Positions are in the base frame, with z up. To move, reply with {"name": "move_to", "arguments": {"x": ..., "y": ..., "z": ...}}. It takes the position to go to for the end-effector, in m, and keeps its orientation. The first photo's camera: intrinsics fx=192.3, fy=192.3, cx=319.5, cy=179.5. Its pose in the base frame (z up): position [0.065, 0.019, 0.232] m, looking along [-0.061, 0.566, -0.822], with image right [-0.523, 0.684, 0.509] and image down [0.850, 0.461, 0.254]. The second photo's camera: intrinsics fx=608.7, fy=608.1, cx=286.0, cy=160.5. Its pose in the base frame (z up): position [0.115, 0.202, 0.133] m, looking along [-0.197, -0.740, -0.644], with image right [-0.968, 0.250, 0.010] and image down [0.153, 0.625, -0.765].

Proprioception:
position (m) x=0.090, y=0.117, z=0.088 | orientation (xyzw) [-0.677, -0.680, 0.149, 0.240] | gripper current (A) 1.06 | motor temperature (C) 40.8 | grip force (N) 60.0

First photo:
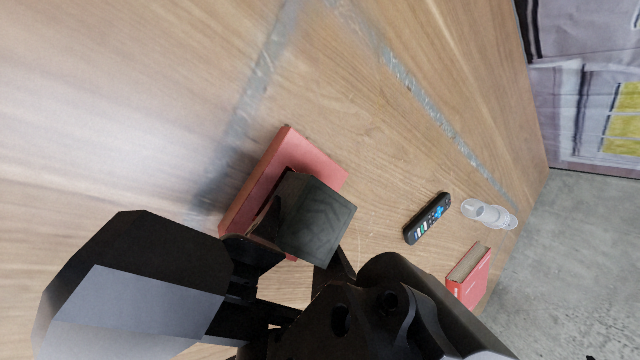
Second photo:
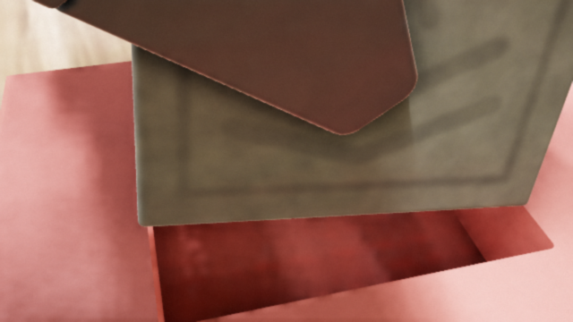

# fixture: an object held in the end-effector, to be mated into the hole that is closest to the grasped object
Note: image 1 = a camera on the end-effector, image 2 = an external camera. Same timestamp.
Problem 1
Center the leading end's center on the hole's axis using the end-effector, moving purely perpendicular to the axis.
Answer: {"name": "move_to", "arguments": {"x": 0.088, "y": 0.118, "z": 0.088}}
